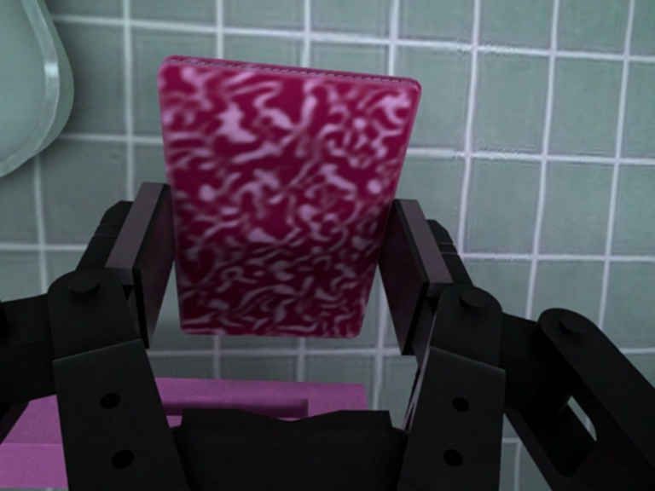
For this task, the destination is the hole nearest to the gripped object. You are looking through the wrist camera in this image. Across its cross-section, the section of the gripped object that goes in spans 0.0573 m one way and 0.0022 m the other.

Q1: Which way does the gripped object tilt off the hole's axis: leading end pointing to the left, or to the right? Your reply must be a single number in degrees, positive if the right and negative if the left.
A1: 0.6

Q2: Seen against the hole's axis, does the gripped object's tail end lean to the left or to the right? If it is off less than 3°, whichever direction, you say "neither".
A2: neither

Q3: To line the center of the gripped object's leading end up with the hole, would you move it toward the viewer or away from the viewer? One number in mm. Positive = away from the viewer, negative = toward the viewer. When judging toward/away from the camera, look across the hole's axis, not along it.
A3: -6.7

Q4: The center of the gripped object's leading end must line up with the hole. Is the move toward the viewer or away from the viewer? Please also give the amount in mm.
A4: Toward, 6.7 mm

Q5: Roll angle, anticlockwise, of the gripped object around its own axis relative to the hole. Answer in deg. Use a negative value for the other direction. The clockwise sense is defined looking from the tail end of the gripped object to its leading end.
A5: 0.5

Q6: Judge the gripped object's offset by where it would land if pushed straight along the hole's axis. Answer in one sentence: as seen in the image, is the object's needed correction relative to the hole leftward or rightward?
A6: Its needed correction is leftward.

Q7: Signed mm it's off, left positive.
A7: -16.1 mm

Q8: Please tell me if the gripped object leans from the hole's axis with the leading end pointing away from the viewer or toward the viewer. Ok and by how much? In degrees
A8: Toward, 1.0°

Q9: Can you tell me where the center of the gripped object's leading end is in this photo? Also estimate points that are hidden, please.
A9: (272, 334)

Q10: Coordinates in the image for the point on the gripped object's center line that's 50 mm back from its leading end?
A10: (282, 212)

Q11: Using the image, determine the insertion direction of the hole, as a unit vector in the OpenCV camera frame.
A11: [-0.14, 0.74, 0.66]

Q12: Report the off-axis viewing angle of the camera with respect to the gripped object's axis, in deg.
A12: 39.4°

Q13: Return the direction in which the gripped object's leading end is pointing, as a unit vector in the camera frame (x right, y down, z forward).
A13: [-0.13, 0.75, 0.64]

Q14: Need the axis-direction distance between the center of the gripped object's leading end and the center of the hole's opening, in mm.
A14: 32.4 mm

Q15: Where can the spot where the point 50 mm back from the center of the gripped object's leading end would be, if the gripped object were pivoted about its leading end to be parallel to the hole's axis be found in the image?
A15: (284, 214)

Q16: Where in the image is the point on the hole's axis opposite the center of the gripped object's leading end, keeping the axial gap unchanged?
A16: (219, 350)

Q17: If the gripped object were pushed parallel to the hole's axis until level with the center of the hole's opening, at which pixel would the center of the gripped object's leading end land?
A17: (266, 390)
